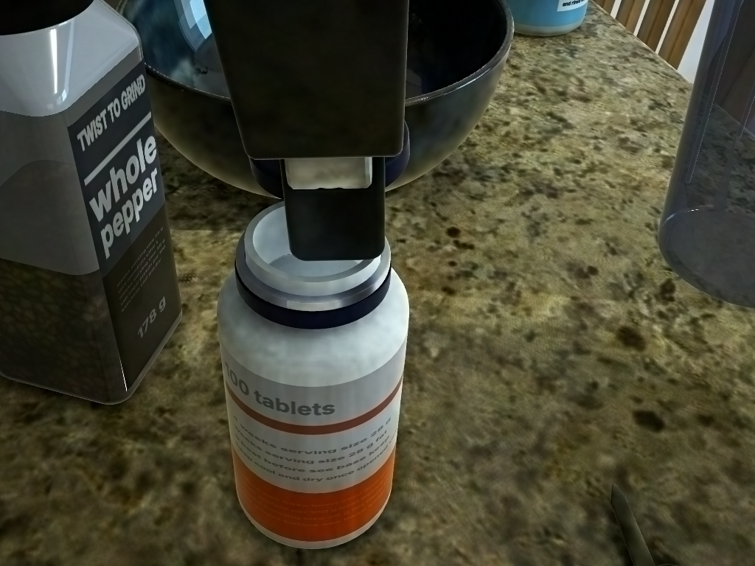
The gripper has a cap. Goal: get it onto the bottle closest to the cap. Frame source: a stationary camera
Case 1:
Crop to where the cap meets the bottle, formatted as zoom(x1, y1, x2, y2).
zoom(190, 70, 460, 340)
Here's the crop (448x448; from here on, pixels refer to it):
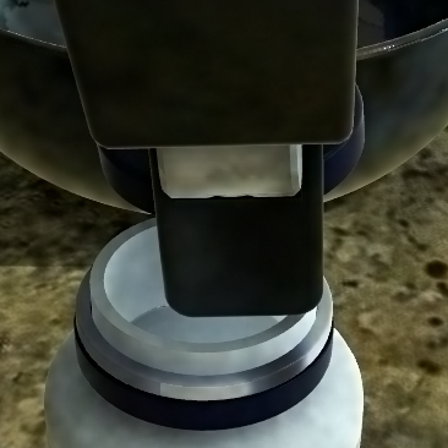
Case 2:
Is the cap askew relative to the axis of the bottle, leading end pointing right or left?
right
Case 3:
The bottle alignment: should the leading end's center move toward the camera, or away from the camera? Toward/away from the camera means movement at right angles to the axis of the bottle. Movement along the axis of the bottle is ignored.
toward
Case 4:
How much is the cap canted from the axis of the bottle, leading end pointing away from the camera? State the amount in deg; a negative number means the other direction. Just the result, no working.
1
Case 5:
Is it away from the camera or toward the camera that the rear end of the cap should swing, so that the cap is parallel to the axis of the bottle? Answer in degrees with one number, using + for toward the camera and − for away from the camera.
-1
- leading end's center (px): (232, 144)
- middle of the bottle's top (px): (204, 277)
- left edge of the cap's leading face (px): (101, 155)
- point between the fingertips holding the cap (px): (249, 213)
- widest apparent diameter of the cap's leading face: 264 px
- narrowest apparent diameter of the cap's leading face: 149 px
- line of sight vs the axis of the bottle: 52°
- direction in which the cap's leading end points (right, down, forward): [0.07, 0.73, 0.68]
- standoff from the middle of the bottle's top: 13.8 mm
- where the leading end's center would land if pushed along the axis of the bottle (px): (232, 221)
